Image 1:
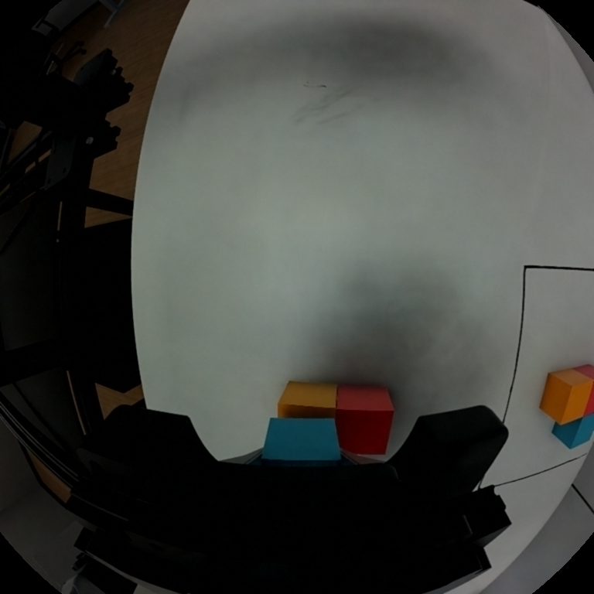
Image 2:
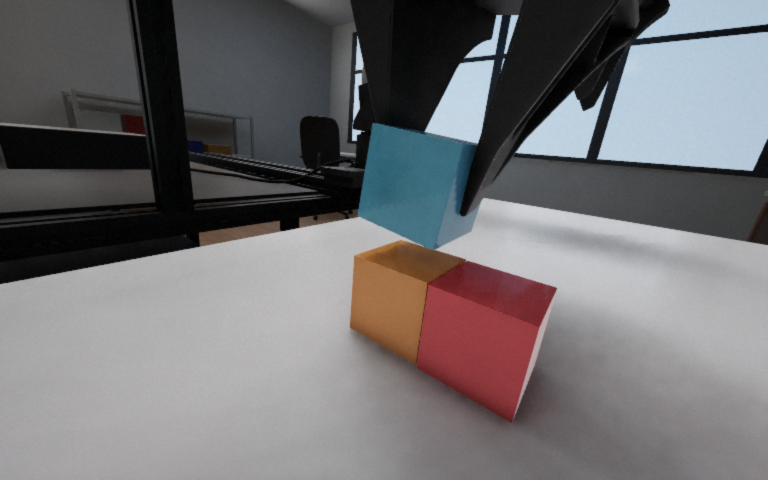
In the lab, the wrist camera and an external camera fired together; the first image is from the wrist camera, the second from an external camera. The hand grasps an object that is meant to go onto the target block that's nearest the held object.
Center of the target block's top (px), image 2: (411, 257)
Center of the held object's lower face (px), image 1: (301, 442)
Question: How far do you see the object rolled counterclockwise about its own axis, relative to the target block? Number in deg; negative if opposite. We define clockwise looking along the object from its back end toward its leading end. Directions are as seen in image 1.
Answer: 1
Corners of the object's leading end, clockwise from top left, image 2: (356, 215), (404, 205), (471, 231), (433, 250)
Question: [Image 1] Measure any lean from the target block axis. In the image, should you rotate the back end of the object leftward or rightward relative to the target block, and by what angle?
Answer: Leftward, 8°
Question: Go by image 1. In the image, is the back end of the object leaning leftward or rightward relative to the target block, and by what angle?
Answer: Rightward, 8°
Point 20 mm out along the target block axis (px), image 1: (300, 445)
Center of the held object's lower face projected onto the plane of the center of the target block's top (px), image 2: (412, 257)
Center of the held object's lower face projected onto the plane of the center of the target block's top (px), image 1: (305, 429)
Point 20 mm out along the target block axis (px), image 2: (416, 217)
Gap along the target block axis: 16.6 mm
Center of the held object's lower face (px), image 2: (416, 224)
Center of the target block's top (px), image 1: (305, 429)
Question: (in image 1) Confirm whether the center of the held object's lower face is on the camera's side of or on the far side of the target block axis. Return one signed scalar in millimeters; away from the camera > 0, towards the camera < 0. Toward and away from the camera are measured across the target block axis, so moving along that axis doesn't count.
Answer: -0.2
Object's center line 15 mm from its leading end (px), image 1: (301, 457)
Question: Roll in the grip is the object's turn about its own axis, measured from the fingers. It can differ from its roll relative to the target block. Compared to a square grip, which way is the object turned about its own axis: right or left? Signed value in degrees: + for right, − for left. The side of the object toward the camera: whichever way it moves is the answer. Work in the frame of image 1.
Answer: 0
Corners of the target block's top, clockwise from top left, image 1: (277, 402), (335, 407), (331, 452), (277, 447)
